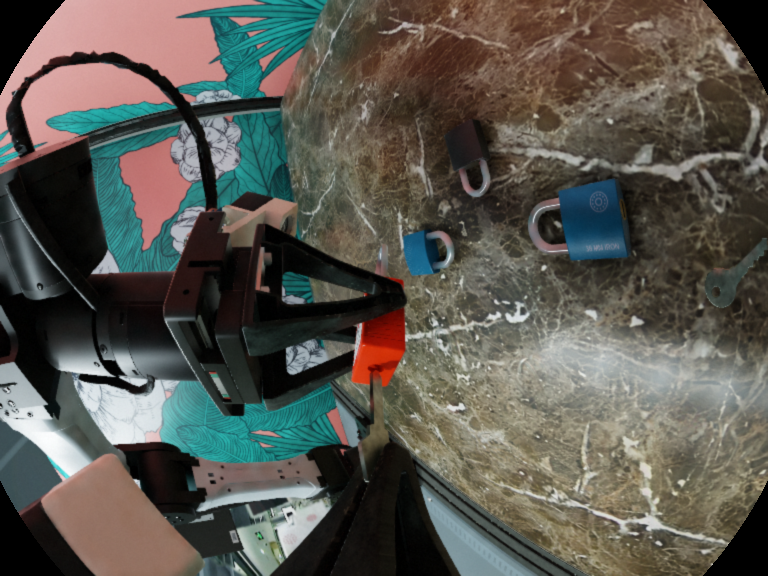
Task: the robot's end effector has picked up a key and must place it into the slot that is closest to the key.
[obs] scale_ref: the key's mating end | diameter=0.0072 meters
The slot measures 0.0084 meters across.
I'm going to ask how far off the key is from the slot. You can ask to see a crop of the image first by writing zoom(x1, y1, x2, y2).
zoom(330, 340, 430, 440)
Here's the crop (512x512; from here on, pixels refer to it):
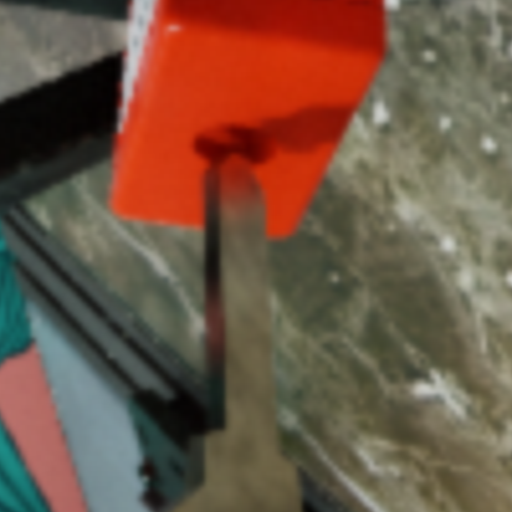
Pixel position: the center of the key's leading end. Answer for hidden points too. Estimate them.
x=232, y=158
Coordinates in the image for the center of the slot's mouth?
x=235, y=146
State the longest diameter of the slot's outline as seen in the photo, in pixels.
87
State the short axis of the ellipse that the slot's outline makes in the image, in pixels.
42
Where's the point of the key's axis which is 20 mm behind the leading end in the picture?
x=239, y=351
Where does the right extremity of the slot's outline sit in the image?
x=279, y=148
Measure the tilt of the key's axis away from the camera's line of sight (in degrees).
60
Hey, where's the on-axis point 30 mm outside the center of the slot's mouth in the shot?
x=221, y=443
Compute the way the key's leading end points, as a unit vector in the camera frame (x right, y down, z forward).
[-0.05, -0.69, 0.72]
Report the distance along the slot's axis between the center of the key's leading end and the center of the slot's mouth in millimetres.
2 mm
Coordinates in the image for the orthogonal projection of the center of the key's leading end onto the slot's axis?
x=234, y=160
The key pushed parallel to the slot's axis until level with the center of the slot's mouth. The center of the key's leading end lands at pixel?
x=233, y=144
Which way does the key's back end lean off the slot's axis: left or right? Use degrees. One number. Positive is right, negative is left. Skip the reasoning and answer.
4
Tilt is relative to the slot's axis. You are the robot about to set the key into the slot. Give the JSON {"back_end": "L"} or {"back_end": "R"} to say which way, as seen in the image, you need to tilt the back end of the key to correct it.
{"back_end": "L"}
